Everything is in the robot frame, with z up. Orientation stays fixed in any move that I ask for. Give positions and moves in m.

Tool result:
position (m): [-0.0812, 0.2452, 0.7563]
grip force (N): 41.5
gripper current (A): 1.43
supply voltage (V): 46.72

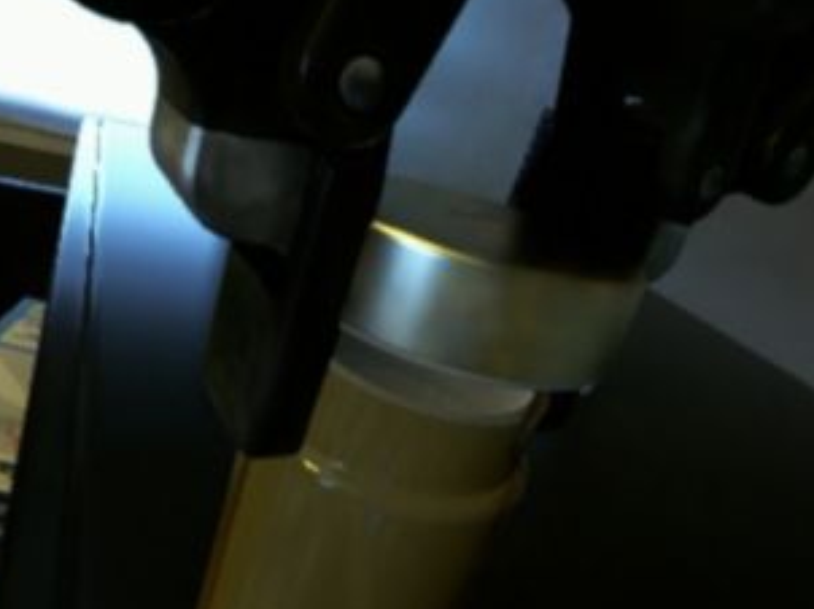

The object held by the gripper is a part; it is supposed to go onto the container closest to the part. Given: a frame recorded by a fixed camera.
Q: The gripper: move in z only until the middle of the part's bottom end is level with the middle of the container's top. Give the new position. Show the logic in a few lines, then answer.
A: Now at [-0.0812, 0.2452, 0.7563]
Move by [0.0000, 0.0000, -0.0192]
x: -0.0812 + 0.0000 = -0.0812
y: 0.2452 + 0.0000 = 0.2452
z: 0.7563 - 0.0192 = 0.7371
Final answer: [-0.0812, 0.2452, 0.7371]
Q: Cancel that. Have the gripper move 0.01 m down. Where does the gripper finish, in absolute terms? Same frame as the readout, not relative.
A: [-0.0812, 0.2452, 0.7463]
